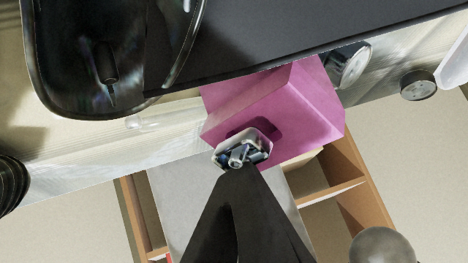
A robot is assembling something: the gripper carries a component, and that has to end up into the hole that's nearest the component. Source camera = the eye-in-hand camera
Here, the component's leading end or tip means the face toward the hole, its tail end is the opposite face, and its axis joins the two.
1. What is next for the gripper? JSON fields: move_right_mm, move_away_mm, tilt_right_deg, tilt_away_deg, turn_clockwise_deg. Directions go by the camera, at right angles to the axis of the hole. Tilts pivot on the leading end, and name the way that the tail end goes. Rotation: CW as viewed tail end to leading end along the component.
{"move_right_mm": 2.2, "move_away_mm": 2.5, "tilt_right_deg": -1, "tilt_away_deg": 0, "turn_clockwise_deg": -1}
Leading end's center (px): (244, 143)
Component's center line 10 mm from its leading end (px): (237, 167)
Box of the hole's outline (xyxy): [221, 113, 287, 156]
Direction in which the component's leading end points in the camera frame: [0.22, -0.73, 0.65]
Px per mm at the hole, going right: 2.9
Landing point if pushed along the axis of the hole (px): (248, 130)
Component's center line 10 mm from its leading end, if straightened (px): (237, 167)
